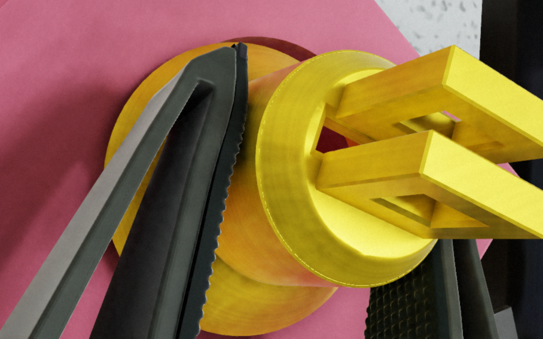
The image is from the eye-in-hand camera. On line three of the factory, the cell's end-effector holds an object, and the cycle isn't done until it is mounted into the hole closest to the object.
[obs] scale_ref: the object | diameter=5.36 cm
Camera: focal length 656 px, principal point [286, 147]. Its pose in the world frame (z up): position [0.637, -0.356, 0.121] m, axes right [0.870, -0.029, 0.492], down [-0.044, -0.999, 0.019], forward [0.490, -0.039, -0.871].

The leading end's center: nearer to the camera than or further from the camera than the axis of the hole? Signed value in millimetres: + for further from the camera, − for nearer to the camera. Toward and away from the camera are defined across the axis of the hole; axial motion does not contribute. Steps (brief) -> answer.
Leading end at [250, 185], hole at [263, 177]
Gap along the axis ≈ 4.5 mm
Pushed straight in, it lands at [239, 183]
Its miss has a component of 23.1 px nearer to the camera
Scale that way ≈ 4.66 px/mm
Offset = 23.1 / 4.66 = 5.0 mm
Answer: -5.0
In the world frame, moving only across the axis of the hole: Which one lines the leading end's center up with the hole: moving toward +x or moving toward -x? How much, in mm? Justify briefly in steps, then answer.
Move toward the bottom of the picture ≈ -1.8 mm, along [-0.19, -0.98, 0.00]
Move further from the camera ≈ 5.0 mm, along [0.98, -0.19, 0.00]
x: -1.8 × -0.19 + 5.0 × 0.98 = 5.2 mm
Answer: 5.2 mm +x
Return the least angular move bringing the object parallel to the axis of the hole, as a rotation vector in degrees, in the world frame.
[8, 0, 0]
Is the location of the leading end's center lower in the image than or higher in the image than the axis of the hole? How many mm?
1.8 mm lower
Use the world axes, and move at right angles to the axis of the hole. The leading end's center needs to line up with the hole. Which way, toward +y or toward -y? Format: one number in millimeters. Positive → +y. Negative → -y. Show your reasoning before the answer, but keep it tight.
Move toward the bottom of the picture ≈ -1.8 mm, along [-0.19, -0.98, 0.00]
Move further from the camera ≈ 5.0 mm, along [0.98, -0.19, 0.00]
y: -1.8 × -0.98 + 5.0 × -0.19 = 0.8 mm
Answer: +0.8
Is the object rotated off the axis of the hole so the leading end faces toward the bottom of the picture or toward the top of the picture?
down
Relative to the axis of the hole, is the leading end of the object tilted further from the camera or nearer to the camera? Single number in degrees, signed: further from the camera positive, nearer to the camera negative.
+2
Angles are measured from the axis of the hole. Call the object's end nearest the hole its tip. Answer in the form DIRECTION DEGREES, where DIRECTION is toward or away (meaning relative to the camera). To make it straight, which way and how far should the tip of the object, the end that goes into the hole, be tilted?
toward 2
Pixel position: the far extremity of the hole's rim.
[375, 194]
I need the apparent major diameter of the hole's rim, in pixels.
282
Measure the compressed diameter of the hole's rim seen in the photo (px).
250
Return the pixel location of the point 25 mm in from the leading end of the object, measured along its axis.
[321, 173]
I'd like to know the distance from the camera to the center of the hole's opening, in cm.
12.7 cm
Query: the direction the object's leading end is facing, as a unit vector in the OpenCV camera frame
[-0.48, 0.12, 0.87]
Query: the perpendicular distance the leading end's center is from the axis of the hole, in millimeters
5.3
